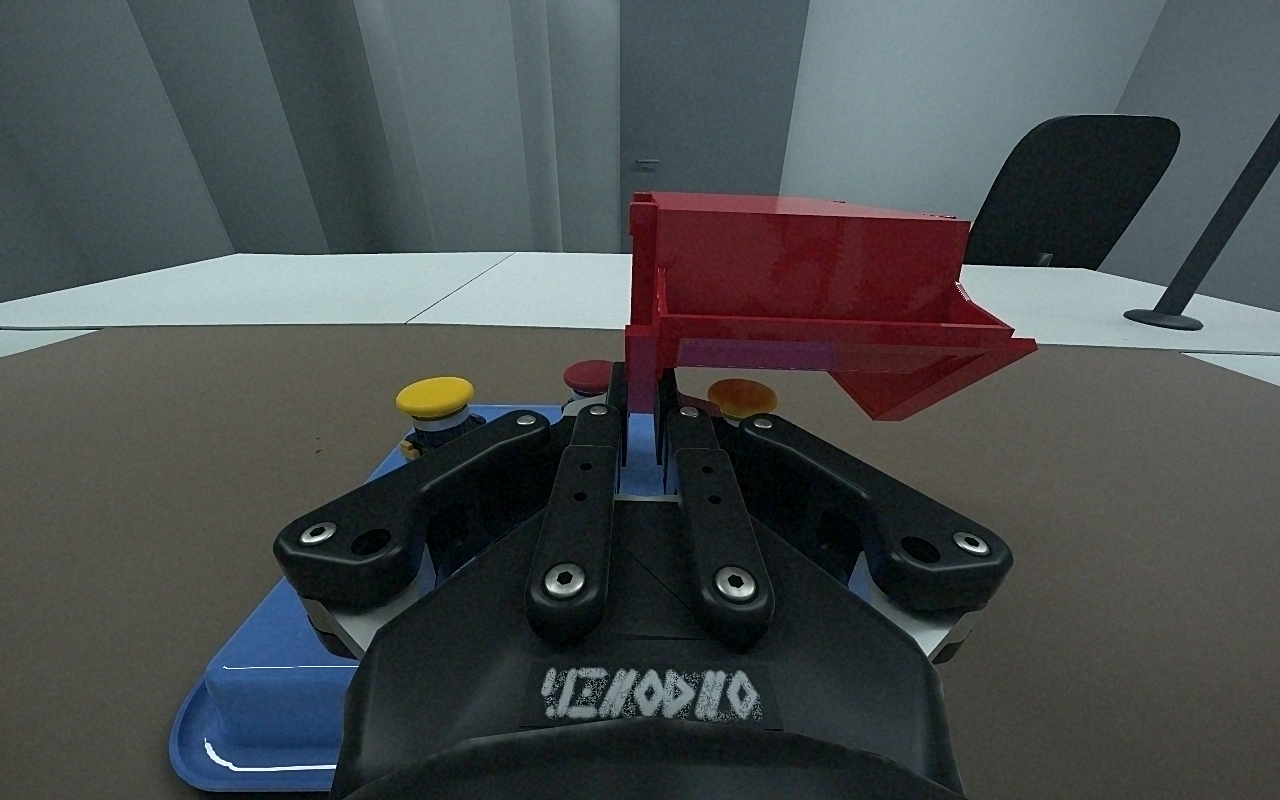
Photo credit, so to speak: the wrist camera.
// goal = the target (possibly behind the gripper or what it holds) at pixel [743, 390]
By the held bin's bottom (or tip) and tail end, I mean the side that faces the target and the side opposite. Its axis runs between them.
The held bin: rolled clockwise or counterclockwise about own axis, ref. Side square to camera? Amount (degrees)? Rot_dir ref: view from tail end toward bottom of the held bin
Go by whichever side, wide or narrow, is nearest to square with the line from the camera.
counterclockwise, 14°

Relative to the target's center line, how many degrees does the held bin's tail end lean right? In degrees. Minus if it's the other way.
+1

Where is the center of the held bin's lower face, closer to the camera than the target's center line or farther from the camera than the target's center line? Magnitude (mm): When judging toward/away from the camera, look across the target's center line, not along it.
0 mm

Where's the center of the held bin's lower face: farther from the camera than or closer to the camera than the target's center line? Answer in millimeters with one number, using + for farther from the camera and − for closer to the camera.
0
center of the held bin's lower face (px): [730, 351]
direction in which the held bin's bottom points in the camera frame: [-0.04, 0.88, 0.48]
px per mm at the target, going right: 1.8
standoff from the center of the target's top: 23 mm
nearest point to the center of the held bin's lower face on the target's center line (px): [748, 354]
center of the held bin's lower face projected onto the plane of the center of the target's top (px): [725, 388]
